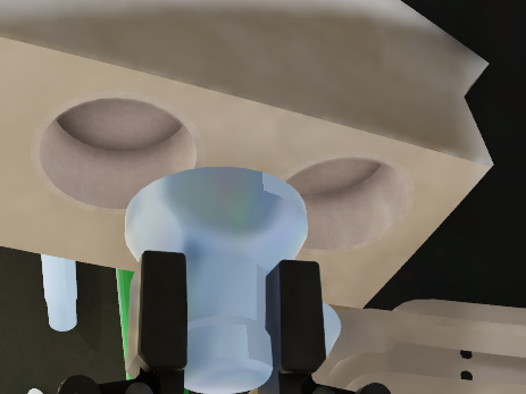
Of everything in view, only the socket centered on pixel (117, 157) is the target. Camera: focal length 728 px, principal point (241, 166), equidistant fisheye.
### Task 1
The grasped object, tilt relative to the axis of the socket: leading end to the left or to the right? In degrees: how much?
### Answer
1.1° right
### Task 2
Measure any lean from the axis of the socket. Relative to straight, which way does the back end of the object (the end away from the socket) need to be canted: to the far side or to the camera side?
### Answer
Camera side
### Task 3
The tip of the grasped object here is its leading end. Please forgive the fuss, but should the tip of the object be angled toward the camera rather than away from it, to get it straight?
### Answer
No
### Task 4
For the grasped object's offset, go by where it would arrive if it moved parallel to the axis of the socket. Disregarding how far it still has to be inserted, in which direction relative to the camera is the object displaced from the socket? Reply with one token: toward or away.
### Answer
toward
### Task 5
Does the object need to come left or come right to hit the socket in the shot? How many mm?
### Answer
Left, 20 mm
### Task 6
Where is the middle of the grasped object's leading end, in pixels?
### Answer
(215, 219)
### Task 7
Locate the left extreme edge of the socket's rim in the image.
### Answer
(39, 159)
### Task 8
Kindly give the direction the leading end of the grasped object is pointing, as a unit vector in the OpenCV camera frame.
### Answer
[-0.06, -0.81, 0.59]
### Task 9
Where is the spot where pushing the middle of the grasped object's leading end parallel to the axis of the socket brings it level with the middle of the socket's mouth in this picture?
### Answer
(208, 128)
